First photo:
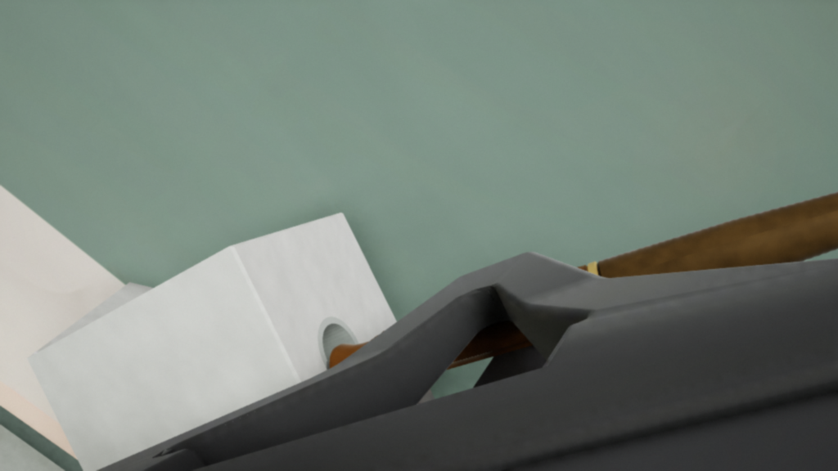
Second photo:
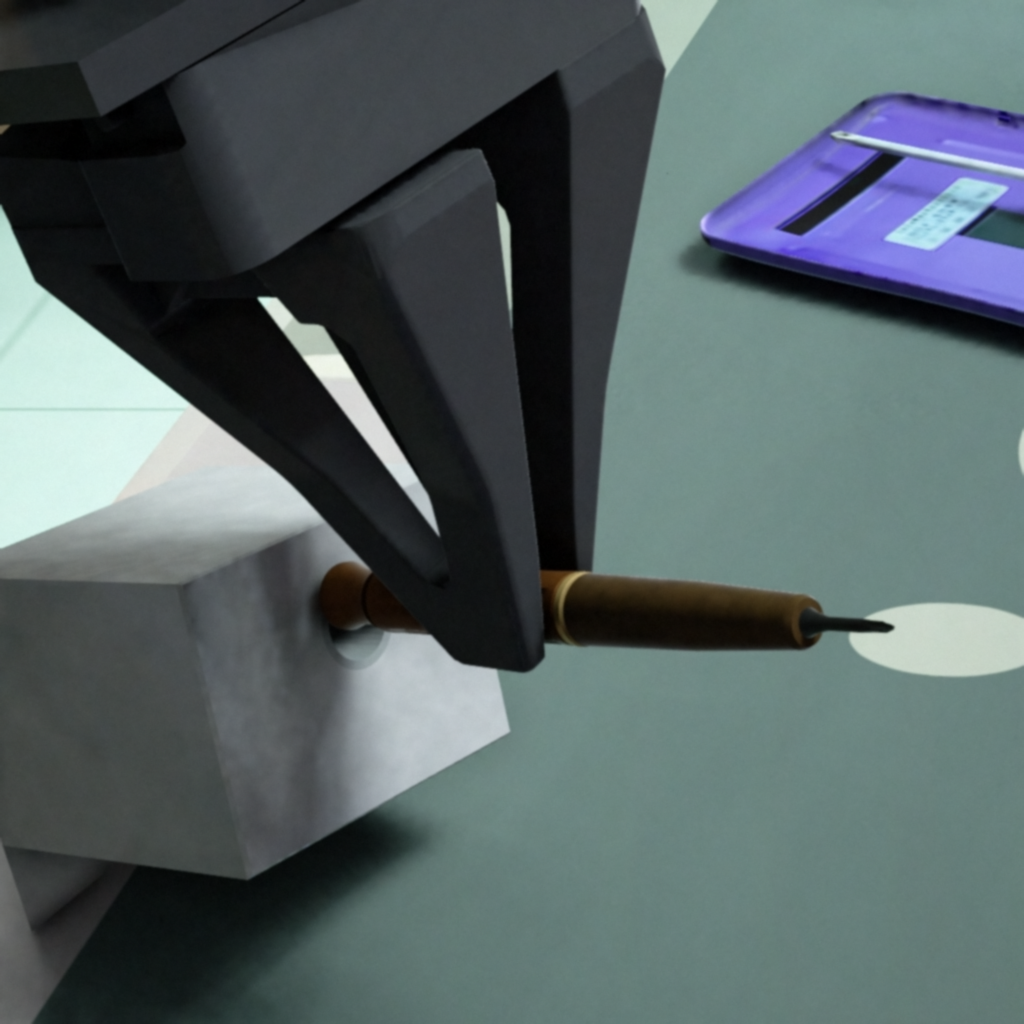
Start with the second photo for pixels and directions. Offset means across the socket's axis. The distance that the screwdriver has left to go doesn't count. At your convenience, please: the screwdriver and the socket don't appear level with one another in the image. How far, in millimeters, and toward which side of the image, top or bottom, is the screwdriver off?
Toward the top, 3.5 mm

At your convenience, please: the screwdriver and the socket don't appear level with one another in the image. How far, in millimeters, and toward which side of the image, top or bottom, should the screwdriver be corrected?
Toward the bottom, 3.5 mm

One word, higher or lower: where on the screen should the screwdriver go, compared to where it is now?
lower

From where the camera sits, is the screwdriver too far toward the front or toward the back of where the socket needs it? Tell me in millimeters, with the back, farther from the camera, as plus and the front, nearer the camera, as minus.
-4.2 mm

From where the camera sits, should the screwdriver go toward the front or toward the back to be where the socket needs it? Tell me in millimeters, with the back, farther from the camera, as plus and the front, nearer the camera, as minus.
+4.2 mm

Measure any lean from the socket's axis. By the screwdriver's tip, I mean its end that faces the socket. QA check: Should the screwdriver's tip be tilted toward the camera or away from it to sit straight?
The tip should be tilted 5° toward the camera.
